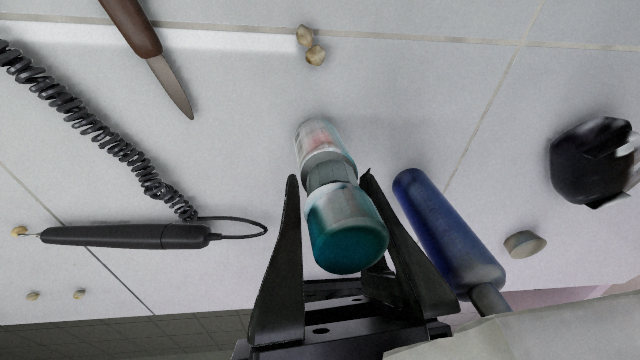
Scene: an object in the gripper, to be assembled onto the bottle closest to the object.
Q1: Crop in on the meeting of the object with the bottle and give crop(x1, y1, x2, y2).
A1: crop(280, 150, 420, 290)
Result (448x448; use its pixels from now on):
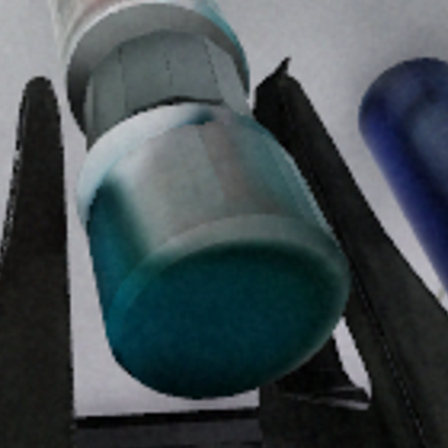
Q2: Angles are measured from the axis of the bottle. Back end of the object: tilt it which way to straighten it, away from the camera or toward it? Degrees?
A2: Toward the camera, 3°
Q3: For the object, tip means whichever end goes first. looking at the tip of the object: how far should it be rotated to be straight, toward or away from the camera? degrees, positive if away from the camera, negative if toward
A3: +3°
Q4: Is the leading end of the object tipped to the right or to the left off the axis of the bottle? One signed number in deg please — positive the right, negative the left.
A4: -3
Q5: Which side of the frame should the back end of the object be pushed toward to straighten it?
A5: Left
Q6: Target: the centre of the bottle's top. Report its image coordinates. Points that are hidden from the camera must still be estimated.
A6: (177, 166)
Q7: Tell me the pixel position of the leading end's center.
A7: (183, 203)
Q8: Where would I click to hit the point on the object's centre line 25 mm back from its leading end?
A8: (219, 339)
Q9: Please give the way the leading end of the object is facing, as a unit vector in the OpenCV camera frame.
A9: [-0.14, -0.63, 0.77]
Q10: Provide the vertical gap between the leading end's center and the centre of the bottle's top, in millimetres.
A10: 7.9 mm
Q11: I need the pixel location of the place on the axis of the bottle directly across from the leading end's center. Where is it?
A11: (184, 199)
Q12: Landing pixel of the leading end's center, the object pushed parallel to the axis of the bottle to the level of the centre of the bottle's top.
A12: (176, 170)
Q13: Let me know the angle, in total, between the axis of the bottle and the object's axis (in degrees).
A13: 4°
